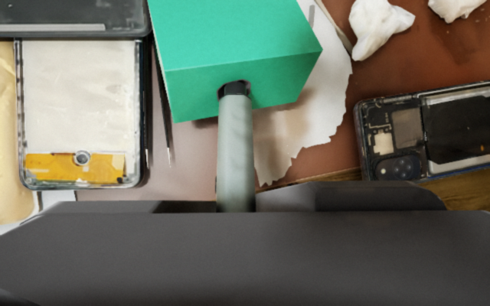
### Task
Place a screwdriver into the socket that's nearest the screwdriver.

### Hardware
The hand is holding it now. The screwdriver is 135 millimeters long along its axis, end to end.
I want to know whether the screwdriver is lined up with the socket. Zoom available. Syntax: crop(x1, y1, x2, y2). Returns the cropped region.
crop(170, 30, 330, 190)
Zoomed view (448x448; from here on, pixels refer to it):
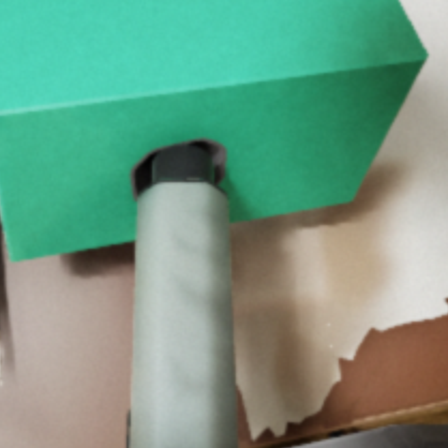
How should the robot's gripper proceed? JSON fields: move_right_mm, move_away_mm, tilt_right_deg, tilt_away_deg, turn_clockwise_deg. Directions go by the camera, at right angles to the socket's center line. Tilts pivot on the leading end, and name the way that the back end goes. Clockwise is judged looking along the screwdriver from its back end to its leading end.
{"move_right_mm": -1.5, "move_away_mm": 5.5, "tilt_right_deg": 14, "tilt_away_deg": 9, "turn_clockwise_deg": 0}
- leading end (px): (182, 162)
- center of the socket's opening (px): (179, 174)
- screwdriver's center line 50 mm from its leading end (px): (184, 397)
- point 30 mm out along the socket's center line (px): (223, 303)
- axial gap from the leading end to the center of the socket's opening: 1 mm
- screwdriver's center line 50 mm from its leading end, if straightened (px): (265, 396)
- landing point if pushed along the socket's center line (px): (180, 156)
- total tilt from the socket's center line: 16.9 degrees
